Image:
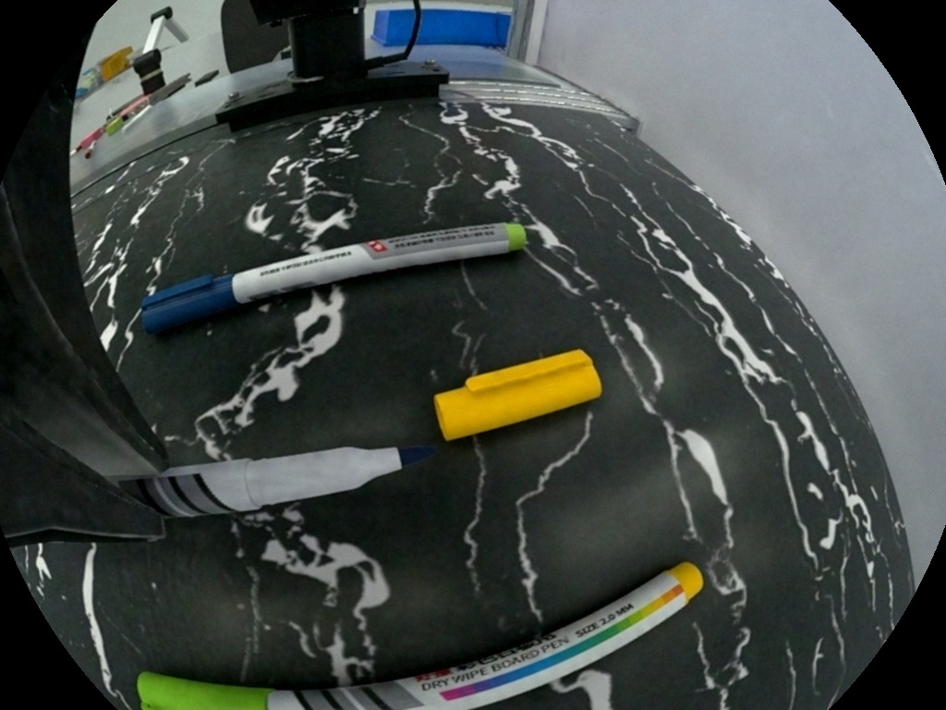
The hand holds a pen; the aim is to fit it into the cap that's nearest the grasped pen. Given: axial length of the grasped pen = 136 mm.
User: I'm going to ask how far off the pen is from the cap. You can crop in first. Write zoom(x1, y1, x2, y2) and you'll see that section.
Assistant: zoom(270, 350, 520, 600)
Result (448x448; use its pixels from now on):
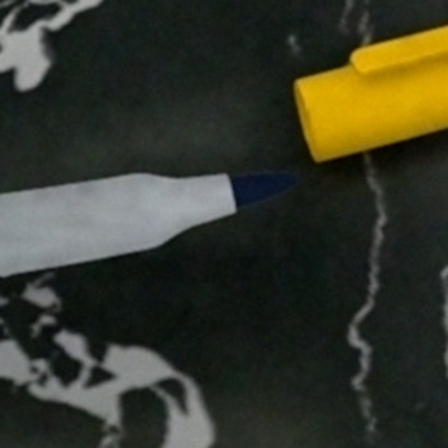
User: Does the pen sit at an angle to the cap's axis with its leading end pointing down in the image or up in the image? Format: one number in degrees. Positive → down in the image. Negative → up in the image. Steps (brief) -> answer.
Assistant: Leading end at (298, 178)
20 mm back along its center line: (117, 215)
If it were straight, that would be at (122, 220)
The difference has a component of 6.6 px up in the image
At about 9.33 px/mm, that's 6.6 / 9.33 = 0.7 mm
Its tail end leans asin(0.7 / 20) = 2° that way, so its leading end points down in the image
Final answer: 2
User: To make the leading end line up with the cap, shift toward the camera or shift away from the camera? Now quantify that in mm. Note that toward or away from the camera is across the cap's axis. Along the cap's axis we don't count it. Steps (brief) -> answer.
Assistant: Leading end at (298, 178), cap at (305, 121)
Gap along the axis ≈ 3.6 mm
Pushed straight in, it lands at (329, 169)
Its miss has a component of 10.8 px toward the camera
Scale that way ≈ 0.93 px/mm
Offset = 10.8 / 0.93 = 11.6 mm
Final answer: 11.6 mm away
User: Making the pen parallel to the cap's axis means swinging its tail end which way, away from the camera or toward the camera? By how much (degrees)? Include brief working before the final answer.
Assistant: Leading end at (298, 178)
20 mm back along its center line: (117, 215)
If it were straight, that would be at (122, 220)
The difference has a component of 3.9 px toward the camera
At about 2.02 px/mm, that's 3.9 / 2.02 = 1.9 mm
Its tail end leans asin(1.9 / 20) = 5° that way, so its leading end points away from the camera
Final answer: 5° away
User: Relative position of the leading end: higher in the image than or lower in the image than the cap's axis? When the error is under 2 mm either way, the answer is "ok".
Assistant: lower
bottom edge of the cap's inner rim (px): (314, 156)
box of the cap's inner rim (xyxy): [295, 86, 315, 156]
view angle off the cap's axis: 84°
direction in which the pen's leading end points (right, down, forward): [0.93, -0.16, 0.32]
